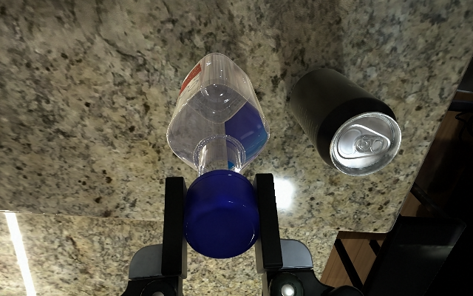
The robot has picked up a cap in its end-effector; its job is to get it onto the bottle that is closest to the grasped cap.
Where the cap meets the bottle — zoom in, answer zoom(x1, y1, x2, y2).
zoom(120, 116, 300, 296)
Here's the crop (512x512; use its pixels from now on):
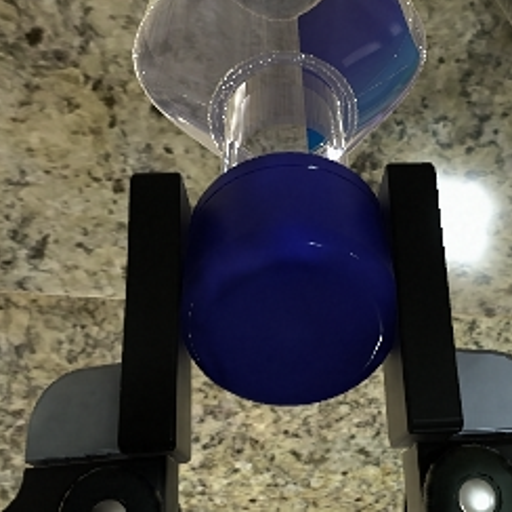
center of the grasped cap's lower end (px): [288, 236]
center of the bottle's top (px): [285, 171]
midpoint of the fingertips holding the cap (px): [287, 188]
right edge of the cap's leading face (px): [386, 232]
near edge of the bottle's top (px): [283, 115]
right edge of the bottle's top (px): [349, 168]
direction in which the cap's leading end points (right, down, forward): [-0.07, -0.43, 0.90]
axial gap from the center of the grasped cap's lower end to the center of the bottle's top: 33.0 mm
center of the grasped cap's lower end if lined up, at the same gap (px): [289, 283]
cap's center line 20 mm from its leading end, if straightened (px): [291, 327]
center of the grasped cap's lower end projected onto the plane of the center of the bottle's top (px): [284, 130]

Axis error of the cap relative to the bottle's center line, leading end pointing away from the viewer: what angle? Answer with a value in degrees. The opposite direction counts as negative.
2

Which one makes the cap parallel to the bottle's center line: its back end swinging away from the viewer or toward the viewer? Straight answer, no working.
away

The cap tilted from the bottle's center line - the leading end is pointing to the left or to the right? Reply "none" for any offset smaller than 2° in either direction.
none

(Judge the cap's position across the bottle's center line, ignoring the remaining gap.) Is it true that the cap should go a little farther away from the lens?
Yes
